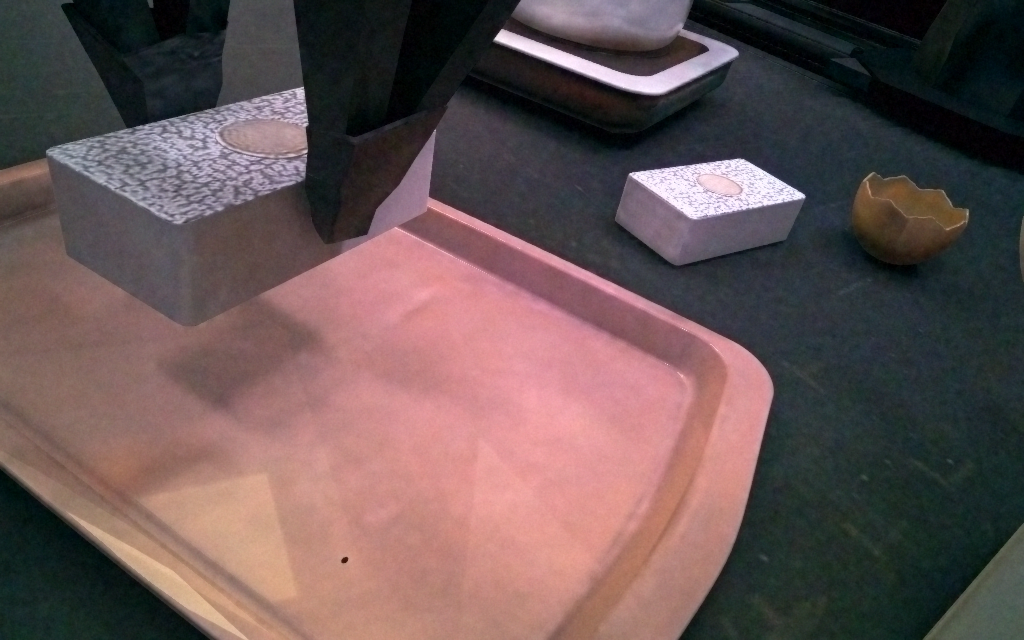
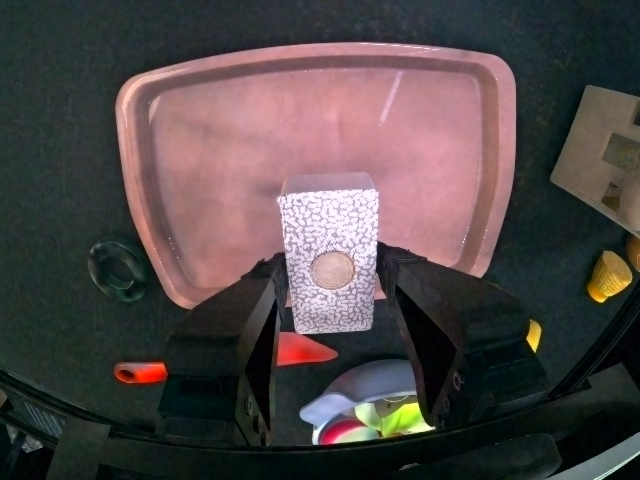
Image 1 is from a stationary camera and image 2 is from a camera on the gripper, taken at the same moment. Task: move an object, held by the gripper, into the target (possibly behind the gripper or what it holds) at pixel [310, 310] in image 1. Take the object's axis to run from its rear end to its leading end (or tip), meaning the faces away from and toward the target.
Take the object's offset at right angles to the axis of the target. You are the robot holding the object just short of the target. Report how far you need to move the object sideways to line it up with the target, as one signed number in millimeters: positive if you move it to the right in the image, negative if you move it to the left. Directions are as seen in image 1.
+9.7 mm
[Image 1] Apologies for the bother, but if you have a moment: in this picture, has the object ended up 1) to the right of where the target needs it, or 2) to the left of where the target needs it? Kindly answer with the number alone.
2
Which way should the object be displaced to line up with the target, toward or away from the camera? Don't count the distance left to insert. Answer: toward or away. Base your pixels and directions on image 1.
away
